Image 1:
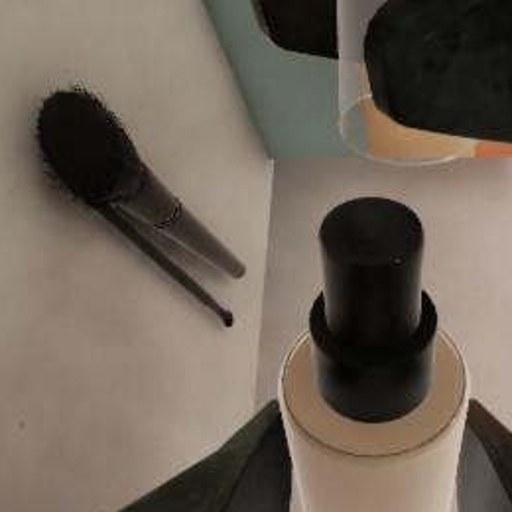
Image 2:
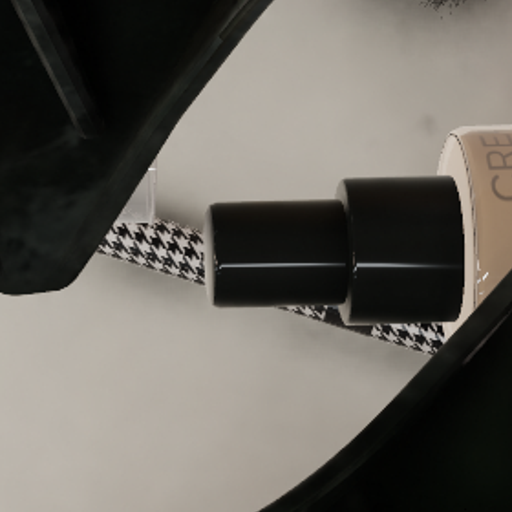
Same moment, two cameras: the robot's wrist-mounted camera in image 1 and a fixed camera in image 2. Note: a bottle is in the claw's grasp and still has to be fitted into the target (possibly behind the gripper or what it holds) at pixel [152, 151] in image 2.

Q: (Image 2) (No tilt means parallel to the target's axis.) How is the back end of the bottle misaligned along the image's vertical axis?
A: Tilted up

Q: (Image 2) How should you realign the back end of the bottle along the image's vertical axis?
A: Tilt it down

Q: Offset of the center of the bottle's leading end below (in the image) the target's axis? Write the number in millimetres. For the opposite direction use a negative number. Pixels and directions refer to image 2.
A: 16

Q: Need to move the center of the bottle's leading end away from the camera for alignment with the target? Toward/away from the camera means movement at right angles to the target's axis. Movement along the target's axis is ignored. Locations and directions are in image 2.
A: no
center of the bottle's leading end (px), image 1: (371, 227)
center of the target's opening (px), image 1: (410, 125)
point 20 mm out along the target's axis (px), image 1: (407, 223)
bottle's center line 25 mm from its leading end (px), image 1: (373, 331)
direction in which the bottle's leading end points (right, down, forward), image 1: [0.02, -0.68, -0.73]
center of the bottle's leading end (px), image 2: (207, 255)
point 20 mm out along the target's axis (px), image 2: (284, 152)
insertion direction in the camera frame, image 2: [-1.00, -0.01, -0.04]
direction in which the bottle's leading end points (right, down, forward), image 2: [-1.00, 0.03, -0.05]
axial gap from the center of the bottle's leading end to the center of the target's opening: 9 mm
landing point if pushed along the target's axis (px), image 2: (151, 255)
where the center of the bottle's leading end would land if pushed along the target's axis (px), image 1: (370, 180)
